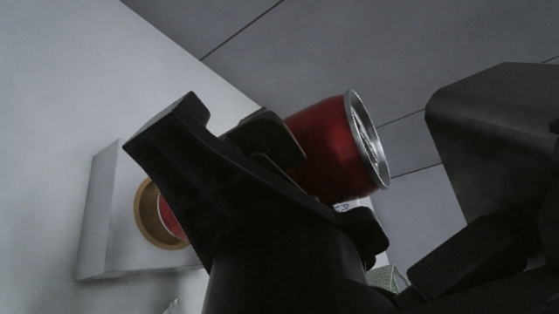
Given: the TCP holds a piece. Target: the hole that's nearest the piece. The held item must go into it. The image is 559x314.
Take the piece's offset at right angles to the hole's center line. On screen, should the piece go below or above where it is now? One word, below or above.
above
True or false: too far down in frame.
True
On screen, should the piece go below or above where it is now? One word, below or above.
above
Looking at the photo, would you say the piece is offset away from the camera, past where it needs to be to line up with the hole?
No
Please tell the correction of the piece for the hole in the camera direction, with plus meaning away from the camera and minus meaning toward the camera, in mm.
+6 mm
